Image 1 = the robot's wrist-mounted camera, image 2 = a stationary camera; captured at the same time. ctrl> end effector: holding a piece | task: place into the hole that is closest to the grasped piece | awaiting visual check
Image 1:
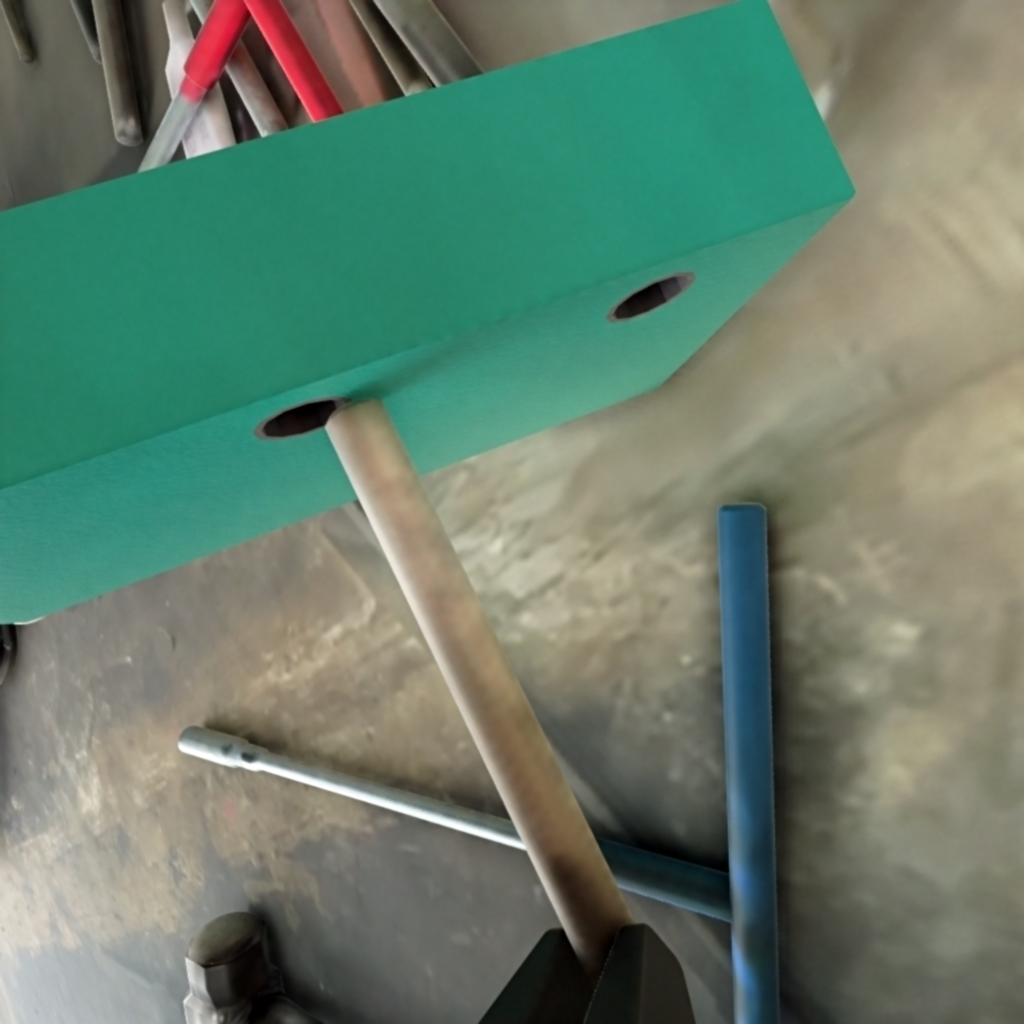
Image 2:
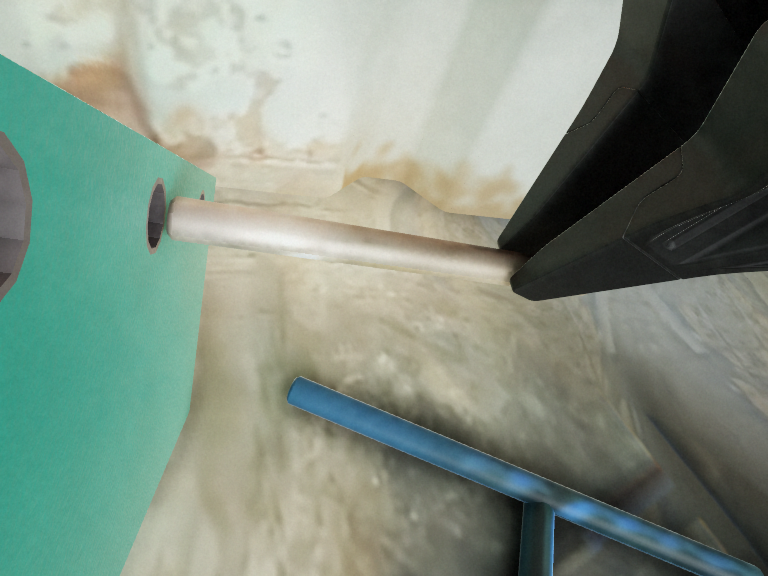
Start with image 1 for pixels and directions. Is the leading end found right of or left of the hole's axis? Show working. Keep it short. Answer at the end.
Leading end at (351, 409), hole at (305, 419)
Gap along the axis ≈ 1.0 mm
Pushed straight in, it lands at (349, 403)
Its miss has a component of 46.8 px right
Scale that way ≈ 6.49 px/mm
Offset = 46.8 / 6.49 = 7.2 mm
=> Right

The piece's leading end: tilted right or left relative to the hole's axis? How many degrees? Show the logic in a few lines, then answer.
Leading end at (351, 409)
50 mm back along its center line: (490, 698)
If it were straight, that would be at (467, 709)
The difference has a component of 25.5 px right
At about 6.62 px/mm, that's 25.5 / 6.62 = 3.9 mm
Its tail end leans asin(3.9 / 50) = 4° that way, so its leading end points left
=> Left, 4°
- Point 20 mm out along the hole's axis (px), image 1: (350, 537)
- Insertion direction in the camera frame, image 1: [-0.37, -0.92, 0.08]
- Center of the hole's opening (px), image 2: (156, 216)
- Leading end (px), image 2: (169, 217)
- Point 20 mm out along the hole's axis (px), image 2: (255, 231)
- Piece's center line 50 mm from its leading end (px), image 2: (380, 248)
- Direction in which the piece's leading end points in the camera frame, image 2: [-0.94, -0.12, -0.32]
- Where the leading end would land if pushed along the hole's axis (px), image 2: (164, 216)
